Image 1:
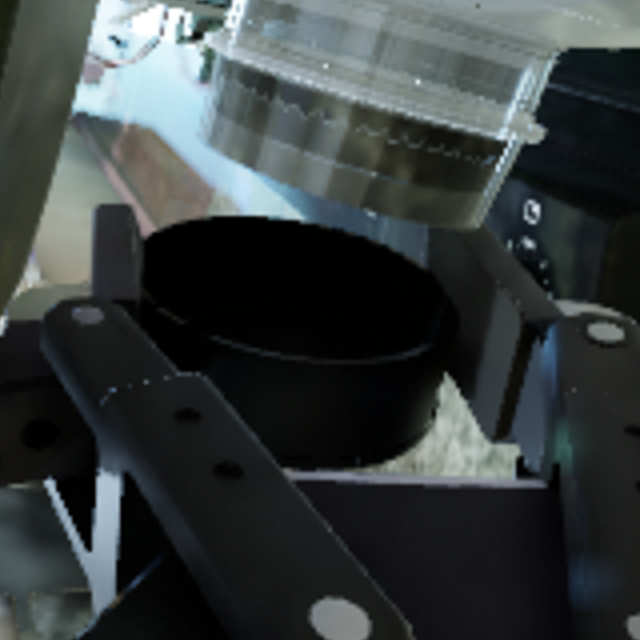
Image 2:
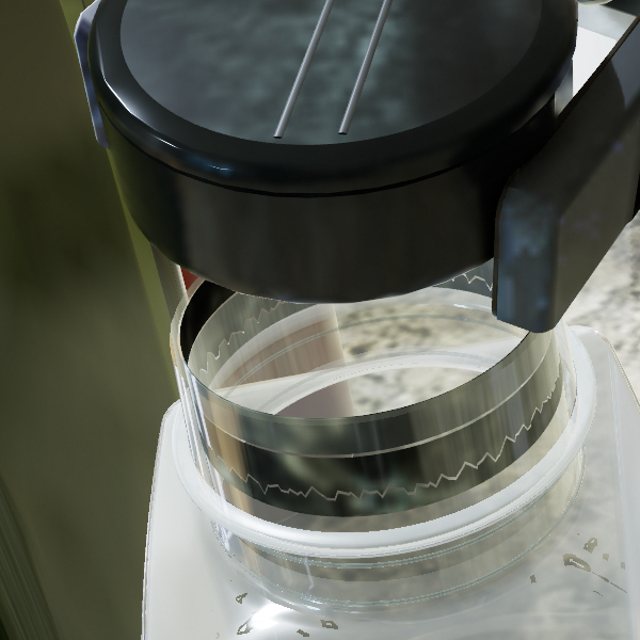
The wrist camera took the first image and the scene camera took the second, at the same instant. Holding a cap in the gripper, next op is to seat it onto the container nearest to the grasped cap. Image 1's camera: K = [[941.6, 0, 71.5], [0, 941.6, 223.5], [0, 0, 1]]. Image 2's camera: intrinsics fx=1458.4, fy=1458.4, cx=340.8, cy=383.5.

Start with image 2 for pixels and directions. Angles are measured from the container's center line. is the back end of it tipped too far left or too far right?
right
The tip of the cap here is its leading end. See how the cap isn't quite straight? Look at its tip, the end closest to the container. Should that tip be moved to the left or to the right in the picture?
Right
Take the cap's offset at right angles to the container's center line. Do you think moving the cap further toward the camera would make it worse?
No
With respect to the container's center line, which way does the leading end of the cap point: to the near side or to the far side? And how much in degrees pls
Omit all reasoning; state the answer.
Far side, 12.4 degrees
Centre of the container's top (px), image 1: (334, 177)
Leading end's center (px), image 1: (289, 278)
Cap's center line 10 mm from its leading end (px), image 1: (280, 330)
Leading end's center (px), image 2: (343, 144)
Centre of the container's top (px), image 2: (359, 298)
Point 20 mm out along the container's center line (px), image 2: (334, 156)
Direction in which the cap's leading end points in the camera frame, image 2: [0.08, 0.65, 0.75]
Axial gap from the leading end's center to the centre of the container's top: 17.4 mm
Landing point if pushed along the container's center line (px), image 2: (364, 264)
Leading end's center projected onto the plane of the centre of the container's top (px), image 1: (321, 180)
